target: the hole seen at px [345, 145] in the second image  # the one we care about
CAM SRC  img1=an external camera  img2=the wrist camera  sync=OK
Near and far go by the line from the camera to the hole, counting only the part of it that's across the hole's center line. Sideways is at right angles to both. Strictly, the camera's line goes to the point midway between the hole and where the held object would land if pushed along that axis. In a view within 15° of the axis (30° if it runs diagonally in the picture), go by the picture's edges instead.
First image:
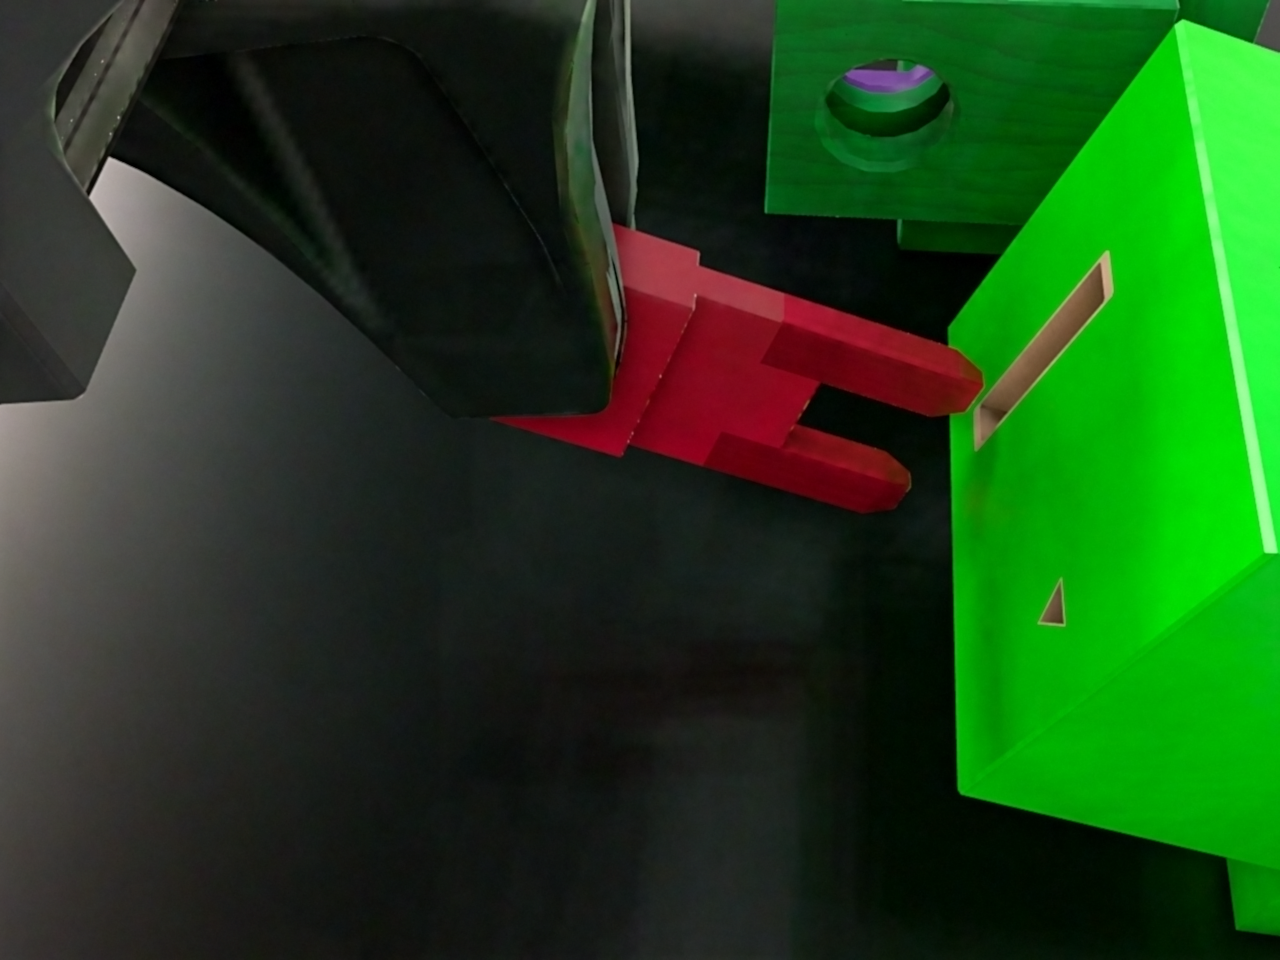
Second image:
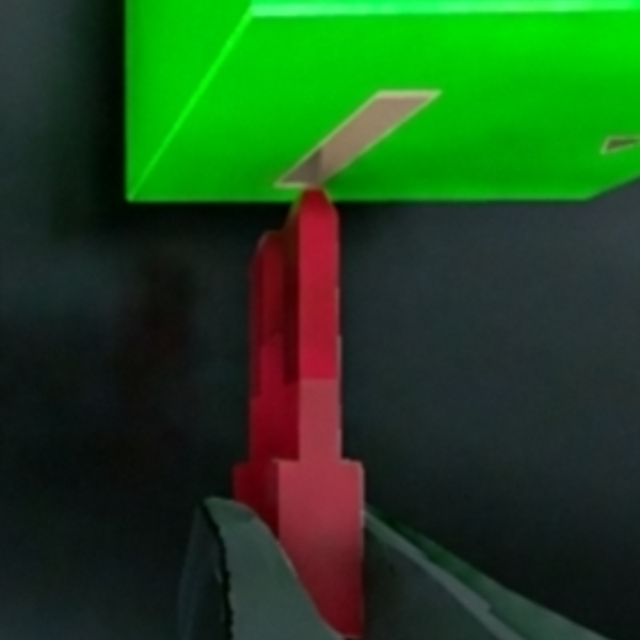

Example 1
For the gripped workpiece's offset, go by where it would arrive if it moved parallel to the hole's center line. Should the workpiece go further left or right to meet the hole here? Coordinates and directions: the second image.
right
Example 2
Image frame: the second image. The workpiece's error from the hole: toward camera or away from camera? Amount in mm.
Away from camera, 17 mm.
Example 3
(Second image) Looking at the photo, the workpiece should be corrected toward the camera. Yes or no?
Yes
